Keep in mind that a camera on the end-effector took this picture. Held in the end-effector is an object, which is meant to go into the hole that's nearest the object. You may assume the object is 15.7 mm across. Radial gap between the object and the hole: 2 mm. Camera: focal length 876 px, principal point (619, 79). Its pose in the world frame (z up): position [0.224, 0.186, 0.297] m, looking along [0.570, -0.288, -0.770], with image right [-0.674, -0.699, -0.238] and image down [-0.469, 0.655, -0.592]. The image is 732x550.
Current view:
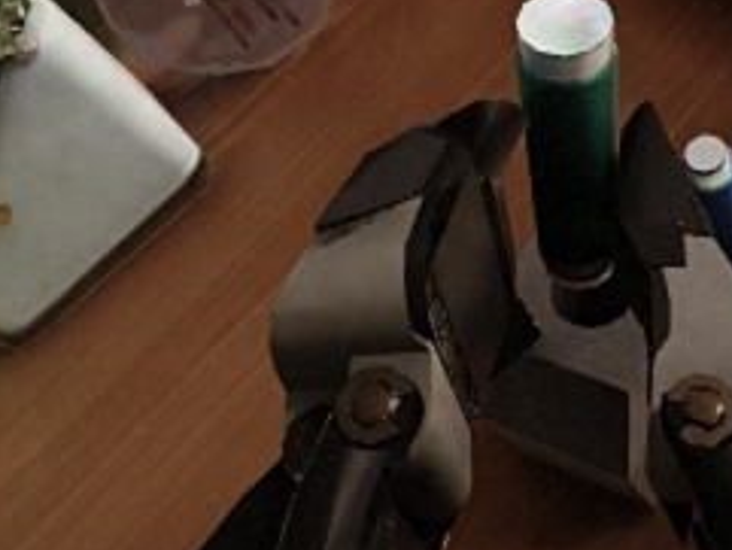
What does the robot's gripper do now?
Tilt the object's tail end 8° farther from the camera, pivoting on its leading end. Move the object 2.4 mm right and 12.5 mm farther from the camera. Then slide it straight in.

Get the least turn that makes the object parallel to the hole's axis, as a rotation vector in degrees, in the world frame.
[5, 6, 2]

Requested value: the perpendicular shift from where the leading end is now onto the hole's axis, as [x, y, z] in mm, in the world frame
[8.3, -9.2, -3.2]

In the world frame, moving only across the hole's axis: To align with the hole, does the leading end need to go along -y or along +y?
-y

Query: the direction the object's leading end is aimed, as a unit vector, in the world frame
[0.10, 0.23, -0.97]
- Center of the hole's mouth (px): (591, 292)
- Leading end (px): (579, 260)
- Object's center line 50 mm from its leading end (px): (569, 97)
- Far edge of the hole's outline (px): (589, 259)
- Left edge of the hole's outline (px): (549, 294)
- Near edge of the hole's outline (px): (593, 328)
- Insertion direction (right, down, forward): [0.00, 0.78, 0.63]
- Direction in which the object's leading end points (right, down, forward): [0.00, 0.68, 0.74]
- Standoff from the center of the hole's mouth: 27.0 mm
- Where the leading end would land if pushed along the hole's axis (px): (583, 339)
